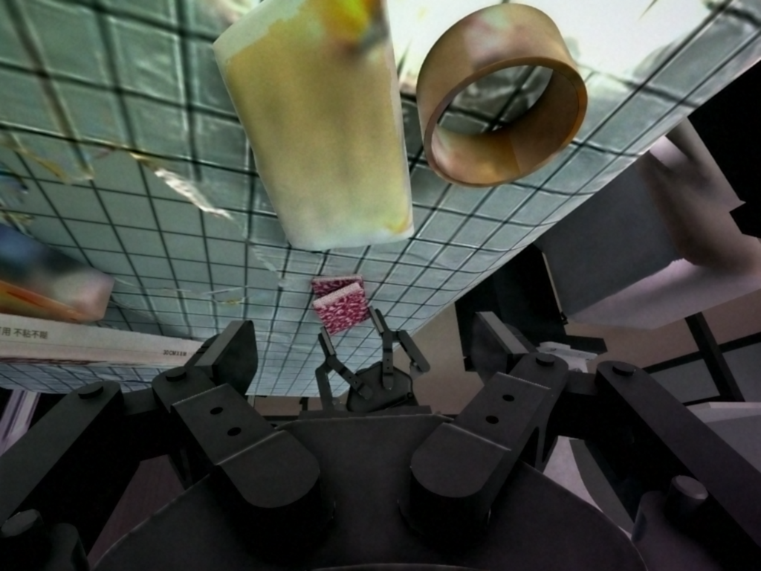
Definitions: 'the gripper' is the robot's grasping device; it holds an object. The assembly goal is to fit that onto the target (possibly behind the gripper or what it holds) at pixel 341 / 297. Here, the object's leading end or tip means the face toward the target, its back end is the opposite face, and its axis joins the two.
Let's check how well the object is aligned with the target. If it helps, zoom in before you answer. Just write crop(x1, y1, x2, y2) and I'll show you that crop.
crop(270, 260, 380, 370)
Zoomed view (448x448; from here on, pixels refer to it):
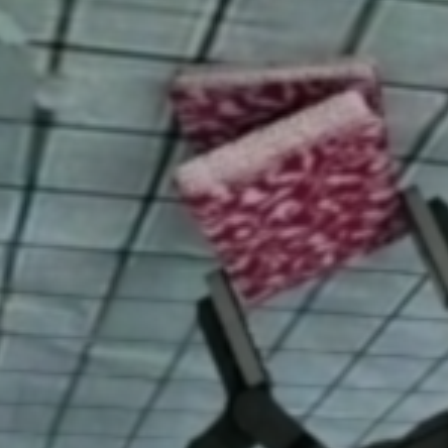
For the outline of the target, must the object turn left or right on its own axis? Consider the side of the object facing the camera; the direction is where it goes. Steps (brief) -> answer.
Across its leading end, its midline runs from [203, 232] to [379, 153]
Matched to the target, that would run from [202, 231] to [380, 154]
So it's rolled about 2° left
=> Right
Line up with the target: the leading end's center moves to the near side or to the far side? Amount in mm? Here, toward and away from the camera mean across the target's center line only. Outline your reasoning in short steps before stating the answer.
Leading end at [292, 192], target at [290, 150]
Gap along the axis ≈ 14.1 mm
Pushed straight on, it lands at [292, 150]
Its miss has a component of 0.3 px to the far side
Scale that way ≈ 1.43 px/mm
Offset = 0.3 / 1.43 = 0.2 mm
=> 0.2 mm to the near side
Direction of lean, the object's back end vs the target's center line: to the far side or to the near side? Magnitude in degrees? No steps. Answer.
4° to the near side
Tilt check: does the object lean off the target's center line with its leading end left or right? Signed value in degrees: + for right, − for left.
-21
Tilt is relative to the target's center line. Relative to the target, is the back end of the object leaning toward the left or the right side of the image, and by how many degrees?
Toward the right side, 21 degrees
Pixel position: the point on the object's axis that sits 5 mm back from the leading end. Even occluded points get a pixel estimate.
[298, 206]
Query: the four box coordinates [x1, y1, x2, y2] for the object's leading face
[165, 86, 397, 284]
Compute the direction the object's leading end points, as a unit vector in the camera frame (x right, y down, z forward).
[-0.41, -0.79, 0.45]
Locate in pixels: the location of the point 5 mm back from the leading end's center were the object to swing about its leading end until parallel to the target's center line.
[292, 208]
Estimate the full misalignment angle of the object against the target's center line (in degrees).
21
